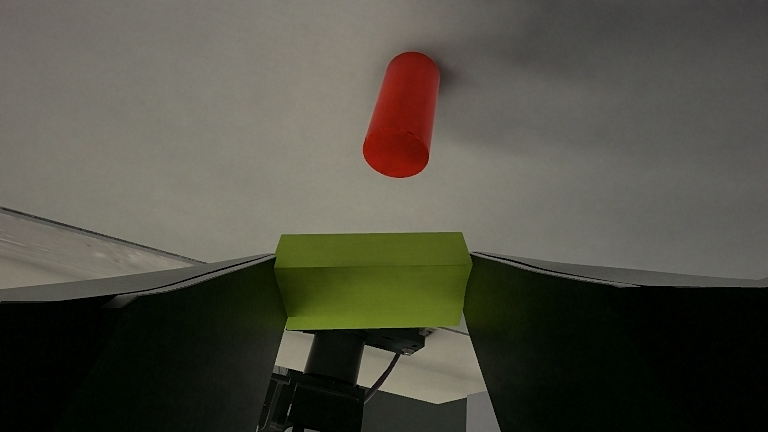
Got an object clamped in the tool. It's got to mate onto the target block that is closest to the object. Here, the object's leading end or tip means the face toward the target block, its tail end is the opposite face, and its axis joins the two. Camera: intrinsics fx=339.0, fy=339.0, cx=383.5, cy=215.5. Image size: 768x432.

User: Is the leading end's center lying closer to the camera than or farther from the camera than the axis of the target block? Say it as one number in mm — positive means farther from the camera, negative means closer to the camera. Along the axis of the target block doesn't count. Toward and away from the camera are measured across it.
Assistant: 3.8
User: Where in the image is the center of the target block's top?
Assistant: [395, 155]
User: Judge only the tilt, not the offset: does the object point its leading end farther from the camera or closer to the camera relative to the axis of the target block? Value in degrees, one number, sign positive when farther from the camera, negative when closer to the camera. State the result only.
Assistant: 19
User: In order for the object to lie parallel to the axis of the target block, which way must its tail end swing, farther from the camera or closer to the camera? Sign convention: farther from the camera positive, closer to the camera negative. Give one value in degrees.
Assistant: 19
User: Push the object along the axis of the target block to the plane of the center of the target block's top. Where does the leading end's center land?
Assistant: [395, 163]
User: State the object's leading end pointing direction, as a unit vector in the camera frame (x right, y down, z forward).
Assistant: [-0.03, -0.60, 0.80]
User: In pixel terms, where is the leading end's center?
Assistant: [372, 265]
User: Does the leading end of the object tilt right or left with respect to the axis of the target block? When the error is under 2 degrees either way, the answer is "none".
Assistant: left
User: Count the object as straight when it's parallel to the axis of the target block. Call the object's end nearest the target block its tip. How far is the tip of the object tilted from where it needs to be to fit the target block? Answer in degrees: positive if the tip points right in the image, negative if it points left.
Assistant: -9°
